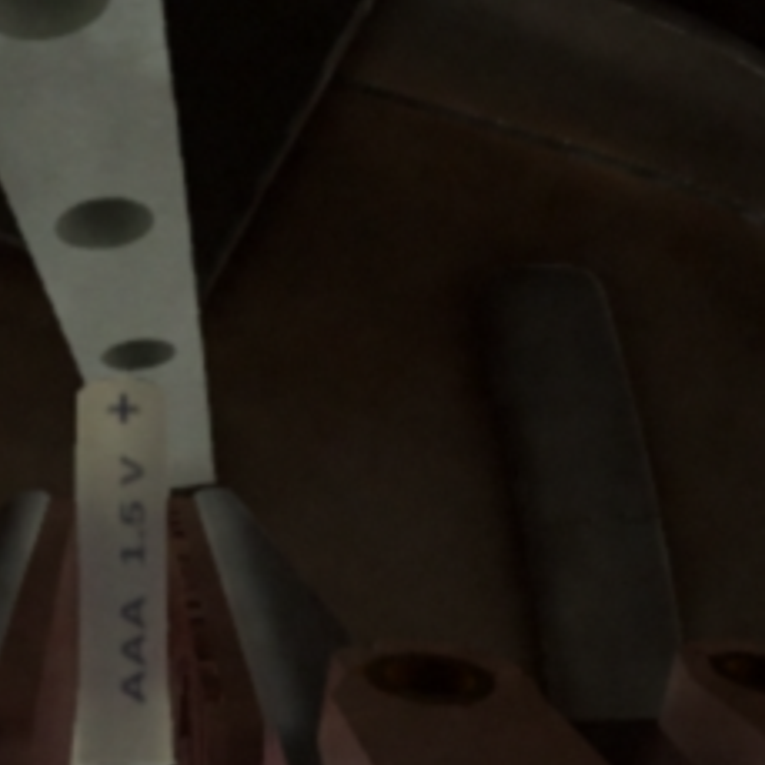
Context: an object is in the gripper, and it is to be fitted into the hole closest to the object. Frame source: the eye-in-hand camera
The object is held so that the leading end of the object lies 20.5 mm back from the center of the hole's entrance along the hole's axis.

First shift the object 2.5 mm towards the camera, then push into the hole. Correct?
Not yet. Tilt the object's rear end 6° right, pivoting on its leading end. Then make that move, and guide it straight in.
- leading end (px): [121, 384]
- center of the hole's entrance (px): [104, 224]
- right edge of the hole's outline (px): [154, 218]
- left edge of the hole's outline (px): [54, 230]
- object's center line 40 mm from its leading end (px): [123, 731]
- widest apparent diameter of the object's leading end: 88 px
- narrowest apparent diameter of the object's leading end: 35 px
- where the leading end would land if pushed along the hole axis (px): [103, 235]
